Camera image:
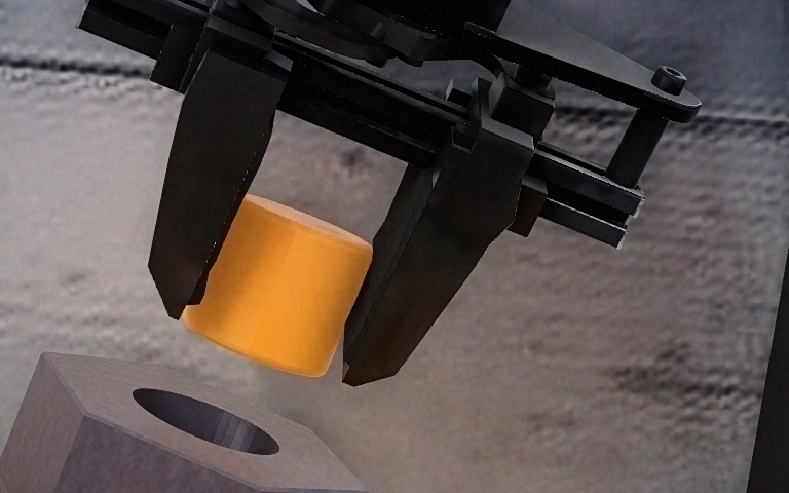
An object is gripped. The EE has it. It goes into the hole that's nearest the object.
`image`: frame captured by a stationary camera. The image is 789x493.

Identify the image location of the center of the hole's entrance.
(206, 420)
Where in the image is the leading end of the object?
(252, 349)
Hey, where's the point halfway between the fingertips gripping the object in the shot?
(267, 317)
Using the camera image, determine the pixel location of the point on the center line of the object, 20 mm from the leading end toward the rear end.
(294, 245)
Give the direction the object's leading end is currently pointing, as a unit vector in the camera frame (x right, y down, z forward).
[-0.37, 0.92, 0.08]
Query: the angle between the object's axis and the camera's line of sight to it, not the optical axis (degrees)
81°
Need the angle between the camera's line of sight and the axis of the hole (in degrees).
77°
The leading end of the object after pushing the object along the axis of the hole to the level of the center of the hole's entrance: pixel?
(221, 426)
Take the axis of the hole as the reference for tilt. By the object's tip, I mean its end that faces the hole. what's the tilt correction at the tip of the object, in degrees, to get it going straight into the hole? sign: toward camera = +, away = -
-3°
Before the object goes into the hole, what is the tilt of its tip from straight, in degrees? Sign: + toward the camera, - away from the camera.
+3°
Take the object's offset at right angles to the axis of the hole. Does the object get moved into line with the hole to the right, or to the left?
left
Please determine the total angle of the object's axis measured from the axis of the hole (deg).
3°
